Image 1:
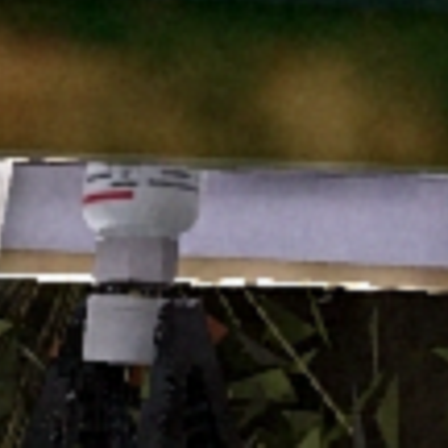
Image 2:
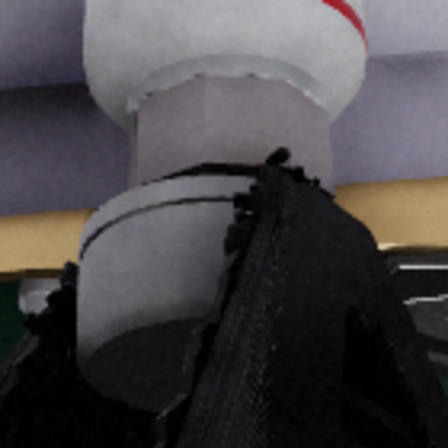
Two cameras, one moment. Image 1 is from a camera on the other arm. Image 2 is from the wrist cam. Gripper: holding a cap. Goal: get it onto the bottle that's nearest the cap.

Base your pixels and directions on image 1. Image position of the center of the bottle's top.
[133, 285]
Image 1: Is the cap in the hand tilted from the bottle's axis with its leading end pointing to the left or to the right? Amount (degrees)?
1° right
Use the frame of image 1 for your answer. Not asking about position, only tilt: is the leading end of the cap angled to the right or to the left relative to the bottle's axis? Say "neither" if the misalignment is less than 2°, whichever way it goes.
neither
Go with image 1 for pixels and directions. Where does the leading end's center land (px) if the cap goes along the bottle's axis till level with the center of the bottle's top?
[142, 284]
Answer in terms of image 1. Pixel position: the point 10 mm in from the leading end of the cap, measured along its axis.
[136, 339]
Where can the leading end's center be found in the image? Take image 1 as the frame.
[141, 297]
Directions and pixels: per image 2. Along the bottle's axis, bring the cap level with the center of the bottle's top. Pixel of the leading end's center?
[208, 216]
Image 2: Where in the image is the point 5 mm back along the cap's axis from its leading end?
[210, 281]
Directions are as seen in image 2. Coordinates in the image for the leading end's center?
[208, 241]
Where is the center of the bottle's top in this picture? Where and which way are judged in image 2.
[230, 209]
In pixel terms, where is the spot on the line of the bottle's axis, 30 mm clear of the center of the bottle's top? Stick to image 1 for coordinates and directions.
[119, 411]
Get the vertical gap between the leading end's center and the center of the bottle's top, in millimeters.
3.2
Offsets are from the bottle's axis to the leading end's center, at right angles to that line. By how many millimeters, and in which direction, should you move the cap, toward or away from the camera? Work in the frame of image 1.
1.5 mm away from the camera
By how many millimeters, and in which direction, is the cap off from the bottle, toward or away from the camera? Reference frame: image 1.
1.5 mm toward the camera
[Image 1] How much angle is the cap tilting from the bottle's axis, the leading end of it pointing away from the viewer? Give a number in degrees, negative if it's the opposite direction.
-5
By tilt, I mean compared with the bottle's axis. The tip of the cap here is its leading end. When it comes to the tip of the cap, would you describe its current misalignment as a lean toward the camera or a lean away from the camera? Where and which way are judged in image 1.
Toward
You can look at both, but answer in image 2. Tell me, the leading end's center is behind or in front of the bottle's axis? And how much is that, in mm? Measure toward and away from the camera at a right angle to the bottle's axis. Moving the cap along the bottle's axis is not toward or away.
1.8 mm behind
